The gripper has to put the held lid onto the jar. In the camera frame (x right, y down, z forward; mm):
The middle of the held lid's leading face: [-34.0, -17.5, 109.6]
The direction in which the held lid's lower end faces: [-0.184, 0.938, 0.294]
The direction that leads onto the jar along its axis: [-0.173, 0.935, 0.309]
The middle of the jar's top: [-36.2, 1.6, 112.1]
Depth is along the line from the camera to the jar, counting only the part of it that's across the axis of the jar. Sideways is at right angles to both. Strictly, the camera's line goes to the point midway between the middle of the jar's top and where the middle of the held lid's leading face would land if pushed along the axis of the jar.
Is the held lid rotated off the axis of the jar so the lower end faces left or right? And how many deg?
0.8° left

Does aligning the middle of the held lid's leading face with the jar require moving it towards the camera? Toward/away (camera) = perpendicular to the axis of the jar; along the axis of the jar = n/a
Yes

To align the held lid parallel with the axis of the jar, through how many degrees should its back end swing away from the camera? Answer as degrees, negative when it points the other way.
-0.7
